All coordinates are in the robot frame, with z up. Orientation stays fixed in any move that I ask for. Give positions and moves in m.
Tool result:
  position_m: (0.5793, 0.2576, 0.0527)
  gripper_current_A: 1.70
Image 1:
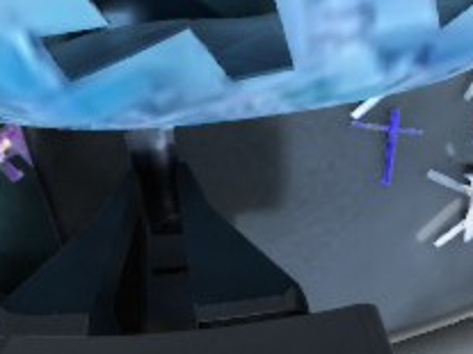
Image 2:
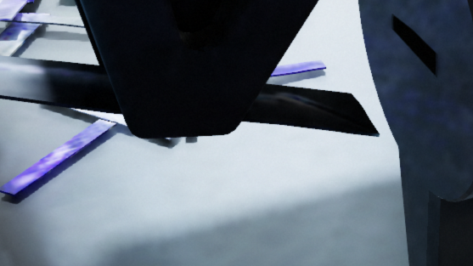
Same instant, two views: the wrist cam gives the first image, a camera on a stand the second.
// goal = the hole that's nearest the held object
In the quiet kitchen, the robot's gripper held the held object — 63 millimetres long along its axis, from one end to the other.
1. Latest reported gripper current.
1.70 A
